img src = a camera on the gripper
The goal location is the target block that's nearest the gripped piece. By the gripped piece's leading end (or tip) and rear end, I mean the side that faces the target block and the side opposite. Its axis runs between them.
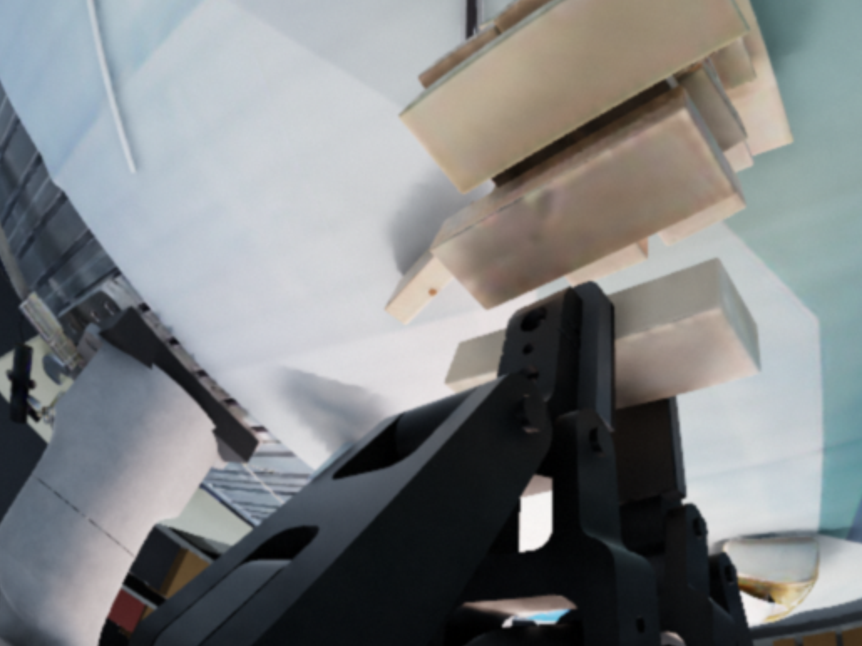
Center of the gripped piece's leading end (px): (597, 336)
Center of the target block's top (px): (570, 225)
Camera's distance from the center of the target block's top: 12.9 cm
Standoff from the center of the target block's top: 10.2 mm
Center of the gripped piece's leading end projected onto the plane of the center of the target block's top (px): (601, 309)

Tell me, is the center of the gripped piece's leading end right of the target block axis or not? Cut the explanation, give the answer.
Yes

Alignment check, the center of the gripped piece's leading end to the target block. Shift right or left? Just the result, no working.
Left

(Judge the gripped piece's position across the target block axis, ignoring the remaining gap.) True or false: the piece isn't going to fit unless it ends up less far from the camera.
True

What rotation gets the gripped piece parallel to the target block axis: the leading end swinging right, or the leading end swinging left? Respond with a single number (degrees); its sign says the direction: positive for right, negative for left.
-1

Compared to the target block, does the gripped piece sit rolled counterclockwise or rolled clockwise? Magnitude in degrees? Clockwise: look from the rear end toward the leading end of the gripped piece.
Clockwise, 2°

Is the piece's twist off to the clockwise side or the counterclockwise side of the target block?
clockwise

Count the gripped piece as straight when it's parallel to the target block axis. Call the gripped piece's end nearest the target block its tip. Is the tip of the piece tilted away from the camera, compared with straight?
No

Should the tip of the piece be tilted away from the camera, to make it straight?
Yes
